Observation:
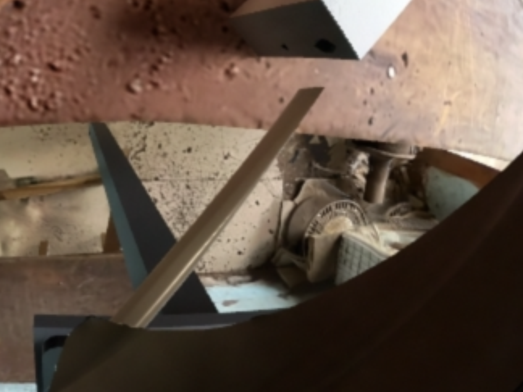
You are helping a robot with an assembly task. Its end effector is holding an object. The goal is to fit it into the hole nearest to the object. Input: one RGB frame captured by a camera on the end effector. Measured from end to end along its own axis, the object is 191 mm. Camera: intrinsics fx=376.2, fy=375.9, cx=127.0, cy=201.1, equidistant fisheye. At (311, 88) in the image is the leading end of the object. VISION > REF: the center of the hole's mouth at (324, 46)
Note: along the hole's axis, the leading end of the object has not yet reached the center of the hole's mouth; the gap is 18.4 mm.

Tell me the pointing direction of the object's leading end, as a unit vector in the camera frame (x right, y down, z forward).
[0.64, -0.77, 0.06]
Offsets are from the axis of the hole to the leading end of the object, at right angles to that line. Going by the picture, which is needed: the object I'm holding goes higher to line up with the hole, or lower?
higher
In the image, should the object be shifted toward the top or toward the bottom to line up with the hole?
Toward the top
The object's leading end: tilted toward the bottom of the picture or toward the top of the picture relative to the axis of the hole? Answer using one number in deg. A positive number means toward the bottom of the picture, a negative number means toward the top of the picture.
-6
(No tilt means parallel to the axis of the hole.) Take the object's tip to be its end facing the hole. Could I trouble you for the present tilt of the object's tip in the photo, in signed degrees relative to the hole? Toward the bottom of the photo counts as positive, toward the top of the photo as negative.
-6°
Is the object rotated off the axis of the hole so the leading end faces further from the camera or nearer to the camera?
further
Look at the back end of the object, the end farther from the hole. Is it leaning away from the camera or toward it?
Toward it
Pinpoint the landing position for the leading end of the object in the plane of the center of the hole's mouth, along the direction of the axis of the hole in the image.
(341, 55)
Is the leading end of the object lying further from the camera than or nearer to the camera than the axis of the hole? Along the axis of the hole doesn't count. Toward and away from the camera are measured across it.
nearer
